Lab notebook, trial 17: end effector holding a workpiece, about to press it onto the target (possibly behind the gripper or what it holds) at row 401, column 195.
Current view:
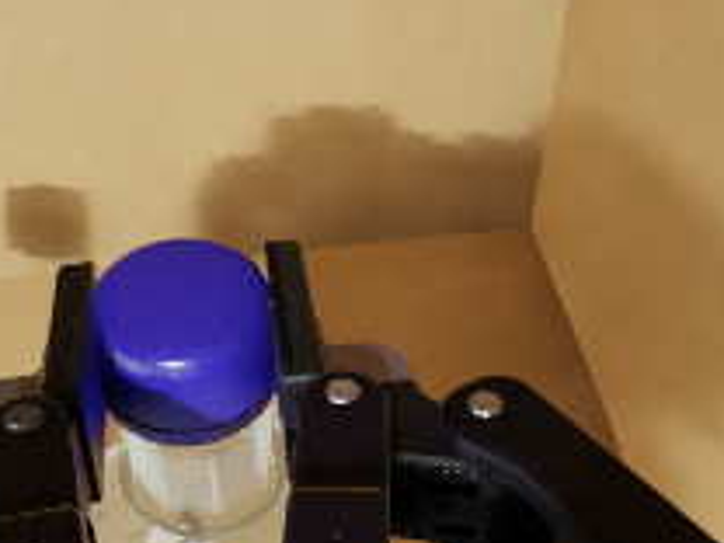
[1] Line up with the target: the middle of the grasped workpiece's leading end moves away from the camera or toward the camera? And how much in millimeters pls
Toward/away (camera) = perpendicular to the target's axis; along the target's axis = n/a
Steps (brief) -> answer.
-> Lower end at [188, 375], target at [195, 401]
Gap along the axis ≈ 1.9 mm
Pushed straight on, it lands at [189, 382]
Its miss has a component of 20.4 px away from the camera
Scale that way ≈ 4.51 px/mm
Offset = 20.4 / 4.51 = 4.5 mm
So: 4.5 mm toward

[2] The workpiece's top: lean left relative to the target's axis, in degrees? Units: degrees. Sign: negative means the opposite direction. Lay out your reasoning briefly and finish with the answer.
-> Lower end at [188, 375]
20 mm back along its center line: [178, 292]
If it were straight, that would be at [178, 292]
The difference has a component of 0.5 px left
At about 6.36 px/mm, that's 0.5 / 6.36 = 0.1 mm
Its top leans asin(0.1 / 20) = 0° that way
So: 0

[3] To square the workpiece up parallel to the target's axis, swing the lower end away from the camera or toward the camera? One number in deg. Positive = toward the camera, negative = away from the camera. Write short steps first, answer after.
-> If it were straight, the workpiece would be seen about 41° from end-on
It's seen about 41° from end-on
Its top leans 41 - 41 = 0°
So: 0

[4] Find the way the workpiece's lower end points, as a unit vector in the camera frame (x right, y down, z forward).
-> [0.05, 0.73, 0.68]
